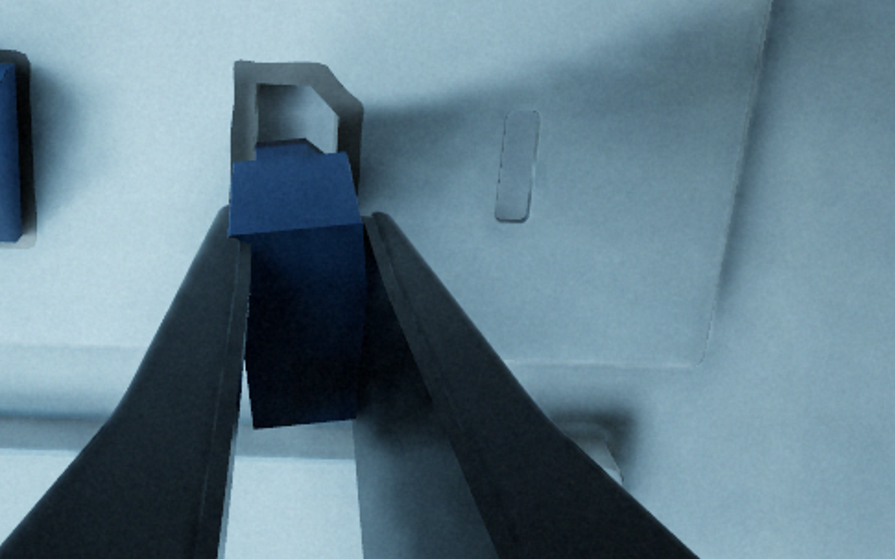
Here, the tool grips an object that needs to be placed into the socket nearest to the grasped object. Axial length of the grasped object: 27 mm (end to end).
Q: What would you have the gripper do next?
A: Tilt the object's rear end 2.3 degrees left and 7.2 degrees to the near side, pivoting on its leading end. Shift the object 4.2 mm to the near side. Then push it straight in.
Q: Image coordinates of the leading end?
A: x=295, y=204
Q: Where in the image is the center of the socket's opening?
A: x=294, y=161
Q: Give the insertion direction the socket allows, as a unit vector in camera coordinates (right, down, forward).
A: [-0.03, -0.29, 0.96]
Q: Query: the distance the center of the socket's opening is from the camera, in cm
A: 11.2 cm
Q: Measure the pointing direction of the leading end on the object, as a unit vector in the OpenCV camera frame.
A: [-0.07, -0.41, 0.91]
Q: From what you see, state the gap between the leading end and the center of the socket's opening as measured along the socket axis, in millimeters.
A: 4.0 mm
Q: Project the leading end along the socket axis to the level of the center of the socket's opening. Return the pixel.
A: x=295, y=194
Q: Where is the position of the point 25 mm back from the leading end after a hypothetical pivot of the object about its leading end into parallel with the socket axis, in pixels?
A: x=294, y=290
